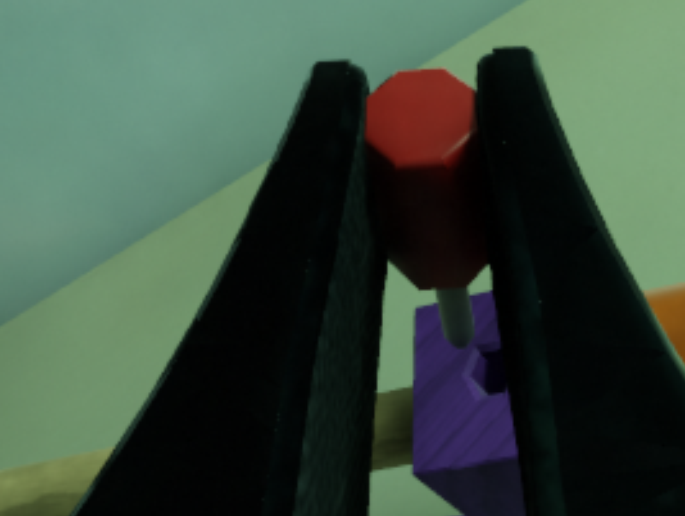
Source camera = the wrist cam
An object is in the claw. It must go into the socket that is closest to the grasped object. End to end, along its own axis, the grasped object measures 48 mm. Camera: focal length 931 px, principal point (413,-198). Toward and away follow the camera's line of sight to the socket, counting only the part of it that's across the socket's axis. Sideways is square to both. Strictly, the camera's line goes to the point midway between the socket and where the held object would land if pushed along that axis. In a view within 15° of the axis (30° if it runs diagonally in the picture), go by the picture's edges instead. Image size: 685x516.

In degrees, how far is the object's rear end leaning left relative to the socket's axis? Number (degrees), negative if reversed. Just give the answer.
-16

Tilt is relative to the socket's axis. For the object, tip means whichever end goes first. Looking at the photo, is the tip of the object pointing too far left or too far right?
It's pointing too far left.

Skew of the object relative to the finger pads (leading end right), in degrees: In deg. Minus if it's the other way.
1
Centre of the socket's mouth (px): (488,370)
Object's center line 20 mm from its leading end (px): (446,258)
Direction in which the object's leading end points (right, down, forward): [0.12, 0.83, 0.55]
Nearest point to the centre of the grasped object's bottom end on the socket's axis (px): (460,341)
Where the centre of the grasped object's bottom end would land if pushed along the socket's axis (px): (490,370)
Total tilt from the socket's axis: 20°
